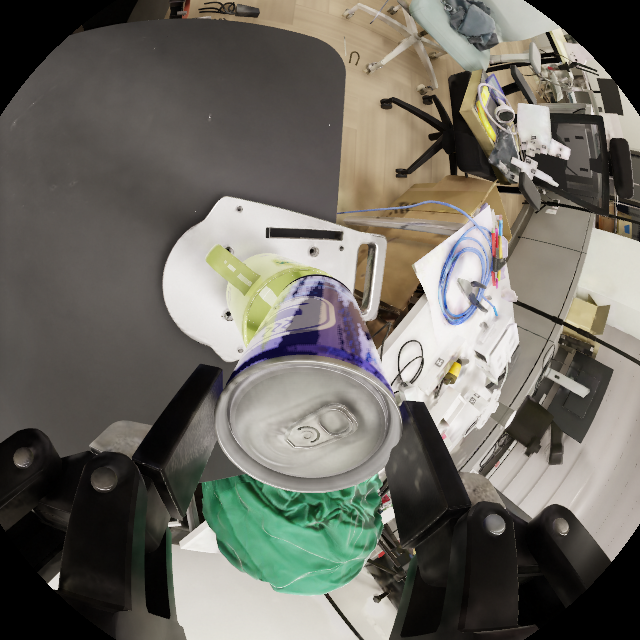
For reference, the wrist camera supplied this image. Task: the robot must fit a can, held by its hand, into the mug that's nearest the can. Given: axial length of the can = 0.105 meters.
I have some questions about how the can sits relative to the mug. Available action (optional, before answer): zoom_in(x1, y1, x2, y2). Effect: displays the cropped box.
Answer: zoom_in(200, 170, 560, 530)
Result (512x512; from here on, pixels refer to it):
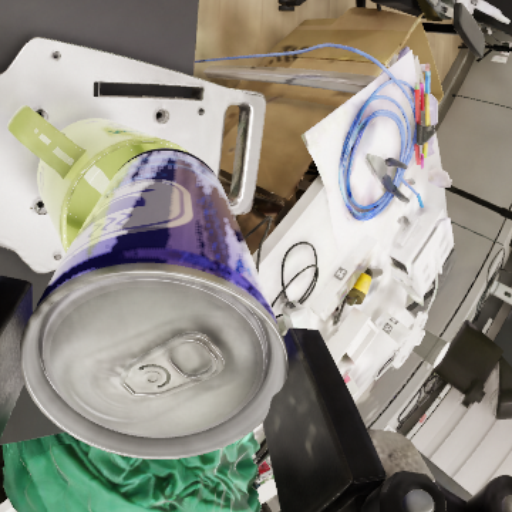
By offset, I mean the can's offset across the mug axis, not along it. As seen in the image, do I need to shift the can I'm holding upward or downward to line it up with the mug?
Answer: downward
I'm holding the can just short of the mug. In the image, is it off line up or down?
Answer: up
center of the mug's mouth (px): (142, 220)
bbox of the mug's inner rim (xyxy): [65, 143, 208, 287]
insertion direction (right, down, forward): [-0.45, -0.34, 0.83]
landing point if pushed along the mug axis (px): (141, 188)
